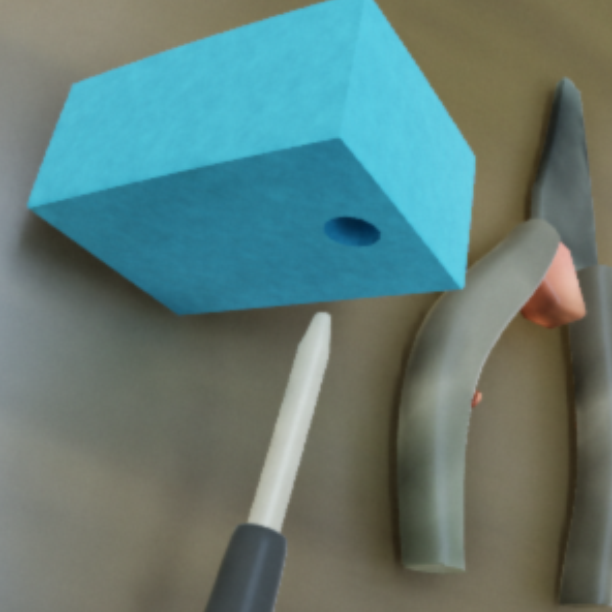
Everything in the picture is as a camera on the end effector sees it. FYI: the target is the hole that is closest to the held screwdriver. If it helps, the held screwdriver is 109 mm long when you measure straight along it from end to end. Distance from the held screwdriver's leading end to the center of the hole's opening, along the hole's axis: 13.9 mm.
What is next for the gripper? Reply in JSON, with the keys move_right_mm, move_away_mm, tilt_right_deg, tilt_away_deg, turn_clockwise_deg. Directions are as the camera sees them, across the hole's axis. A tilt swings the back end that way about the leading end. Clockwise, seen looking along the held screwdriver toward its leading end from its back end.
{"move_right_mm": 2.0, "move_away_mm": -2.5, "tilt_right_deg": 5, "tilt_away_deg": 1, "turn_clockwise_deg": 0}
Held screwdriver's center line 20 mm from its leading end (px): [289, 436]
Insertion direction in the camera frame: [0.19, -0.91, 0.37]
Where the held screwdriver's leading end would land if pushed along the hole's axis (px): [337, 237]
